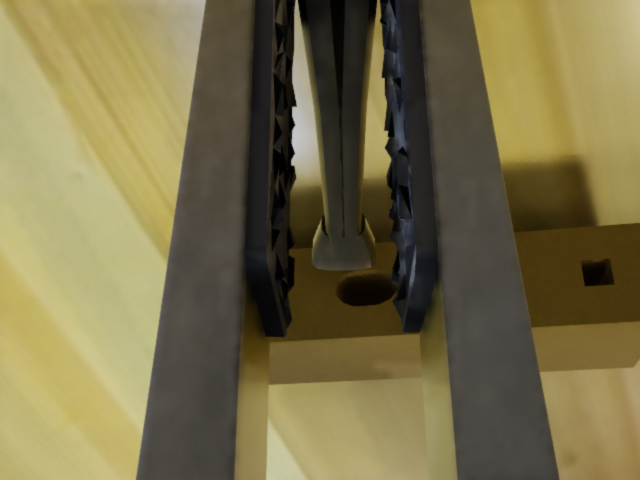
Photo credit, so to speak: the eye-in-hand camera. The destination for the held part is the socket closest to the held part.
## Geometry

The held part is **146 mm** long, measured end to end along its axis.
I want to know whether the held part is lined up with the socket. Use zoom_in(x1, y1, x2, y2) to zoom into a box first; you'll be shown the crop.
zoom_in(140, 60, 480, 400)
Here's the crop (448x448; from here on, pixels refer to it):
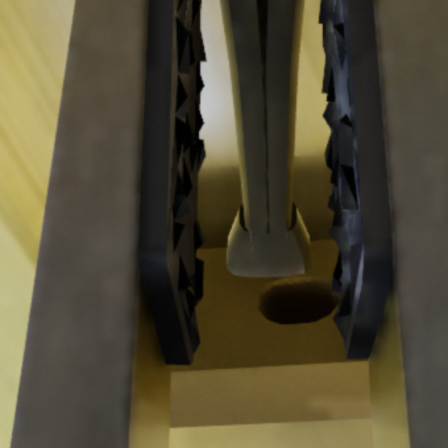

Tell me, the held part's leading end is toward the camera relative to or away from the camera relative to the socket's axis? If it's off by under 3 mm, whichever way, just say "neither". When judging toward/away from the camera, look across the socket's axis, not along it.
Toward

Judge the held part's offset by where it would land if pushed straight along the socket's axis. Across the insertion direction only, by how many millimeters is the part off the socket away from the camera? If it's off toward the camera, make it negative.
-4 mm

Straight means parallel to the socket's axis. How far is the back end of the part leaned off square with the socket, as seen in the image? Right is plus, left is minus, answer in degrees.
10.8°

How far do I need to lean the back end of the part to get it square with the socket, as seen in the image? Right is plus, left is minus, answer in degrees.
-10.8°

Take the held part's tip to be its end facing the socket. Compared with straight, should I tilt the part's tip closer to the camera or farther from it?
Farther from the camera.

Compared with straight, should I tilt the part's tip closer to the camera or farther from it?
Farther from the camera.

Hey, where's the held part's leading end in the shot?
[269, 267]

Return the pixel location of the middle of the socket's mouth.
[297, 300]

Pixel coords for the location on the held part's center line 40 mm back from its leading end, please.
[265, 77]

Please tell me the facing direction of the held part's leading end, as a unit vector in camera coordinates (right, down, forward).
[0.04, 0.61, 0.79]

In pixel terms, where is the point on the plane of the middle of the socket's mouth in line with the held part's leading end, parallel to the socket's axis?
[290, 324]

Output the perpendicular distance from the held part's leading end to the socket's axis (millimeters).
5 mm
